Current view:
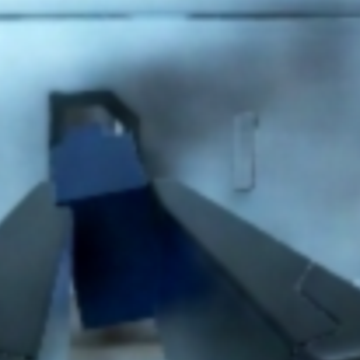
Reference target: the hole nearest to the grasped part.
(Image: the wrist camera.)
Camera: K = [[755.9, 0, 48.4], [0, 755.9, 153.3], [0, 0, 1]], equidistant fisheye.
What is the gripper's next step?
Tilt the grasped part's rear end 13° up in the image, pivoting on its leading end. Then push it straight in.

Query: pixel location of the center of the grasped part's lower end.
(96, 169)

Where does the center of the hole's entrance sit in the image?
(94, 159)

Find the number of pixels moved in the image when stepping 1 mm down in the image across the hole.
5.6

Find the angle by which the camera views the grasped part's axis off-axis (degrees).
28°

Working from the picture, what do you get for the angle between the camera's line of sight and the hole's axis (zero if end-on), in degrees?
14°

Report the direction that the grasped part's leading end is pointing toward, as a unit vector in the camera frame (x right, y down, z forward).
[-0.03, -0.44, 0.90]

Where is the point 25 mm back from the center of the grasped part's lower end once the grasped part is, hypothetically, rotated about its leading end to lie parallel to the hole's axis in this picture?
(114, 215)

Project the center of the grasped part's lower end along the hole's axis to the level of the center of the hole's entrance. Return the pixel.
(92, 157)

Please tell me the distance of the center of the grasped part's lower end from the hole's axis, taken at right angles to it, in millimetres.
0.5 mm
